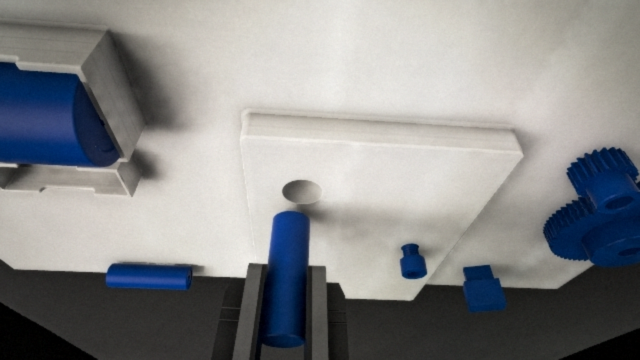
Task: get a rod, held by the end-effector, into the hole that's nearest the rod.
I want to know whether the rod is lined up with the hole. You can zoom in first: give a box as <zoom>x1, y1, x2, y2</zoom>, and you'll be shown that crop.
<zoom>190, 140, 410, 360</zoom>
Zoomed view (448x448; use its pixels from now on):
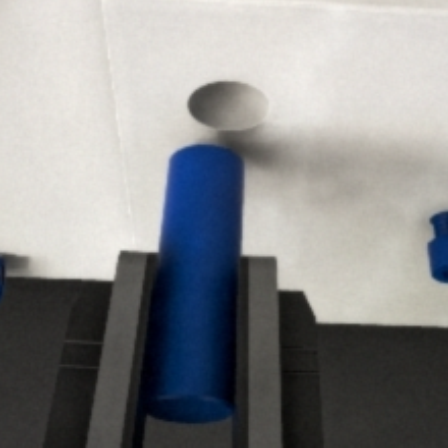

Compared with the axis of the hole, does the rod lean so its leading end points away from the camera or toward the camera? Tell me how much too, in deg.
0°
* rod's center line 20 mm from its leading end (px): (200,251)
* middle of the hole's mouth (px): (228,107)
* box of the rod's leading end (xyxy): [168, 142, 244, 184]

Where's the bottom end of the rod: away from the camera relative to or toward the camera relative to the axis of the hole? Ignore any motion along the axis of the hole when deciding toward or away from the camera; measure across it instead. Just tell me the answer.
away

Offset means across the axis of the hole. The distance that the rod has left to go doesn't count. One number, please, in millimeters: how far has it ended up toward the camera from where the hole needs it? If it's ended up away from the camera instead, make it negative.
-10 mm
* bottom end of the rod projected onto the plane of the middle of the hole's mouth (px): (208,134)

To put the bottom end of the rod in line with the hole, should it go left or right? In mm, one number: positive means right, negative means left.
4

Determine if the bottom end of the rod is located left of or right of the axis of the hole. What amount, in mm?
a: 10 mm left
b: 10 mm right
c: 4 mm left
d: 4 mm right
c
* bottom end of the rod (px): (206,164)

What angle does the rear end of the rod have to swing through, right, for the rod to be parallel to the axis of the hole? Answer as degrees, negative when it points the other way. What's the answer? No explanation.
1
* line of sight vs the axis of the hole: 53°
